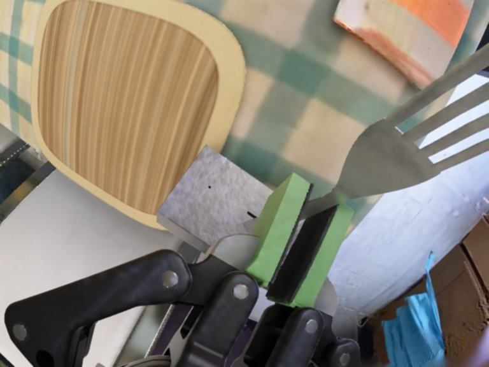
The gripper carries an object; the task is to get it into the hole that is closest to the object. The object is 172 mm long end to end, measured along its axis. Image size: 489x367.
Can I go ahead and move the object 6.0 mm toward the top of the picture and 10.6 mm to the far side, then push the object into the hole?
No. Tilt the object's back end 5° to the far side, pivoting on its leading end. Then make that move, and push it straight in.
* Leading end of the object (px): x=249, y=231
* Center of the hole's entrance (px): x=256, y=218
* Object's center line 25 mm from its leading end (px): x=260, y=225
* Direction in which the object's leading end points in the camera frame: [-0.26, 0.30, 0.92]
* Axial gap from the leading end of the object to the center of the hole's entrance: 3.1 mm
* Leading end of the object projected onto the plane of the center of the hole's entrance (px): x=247, y=231
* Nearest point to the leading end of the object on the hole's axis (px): x=258, y=217
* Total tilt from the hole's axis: 5°
